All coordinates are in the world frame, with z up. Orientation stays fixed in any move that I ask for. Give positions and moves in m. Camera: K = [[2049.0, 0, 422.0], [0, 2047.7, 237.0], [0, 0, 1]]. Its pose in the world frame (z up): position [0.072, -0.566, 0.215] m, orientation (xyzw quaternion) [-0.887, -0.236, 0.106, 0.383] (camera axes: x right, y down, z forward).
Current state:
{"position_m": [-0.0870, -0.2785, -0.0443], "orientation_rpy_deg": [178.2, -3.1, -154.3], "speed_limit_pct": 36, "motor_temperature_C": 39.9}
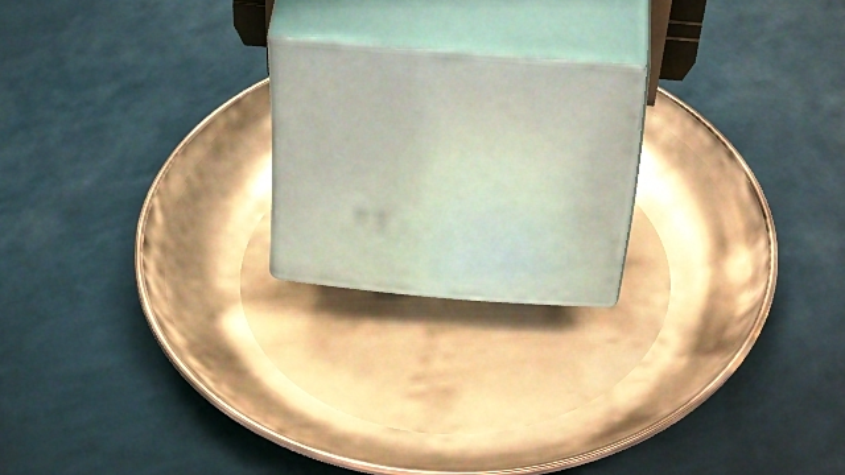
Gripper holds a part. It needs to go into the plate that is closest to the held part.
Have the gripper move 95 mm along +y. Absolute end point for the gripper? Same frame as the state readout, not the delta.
[-0.0870, -0.1835, -0.0443]
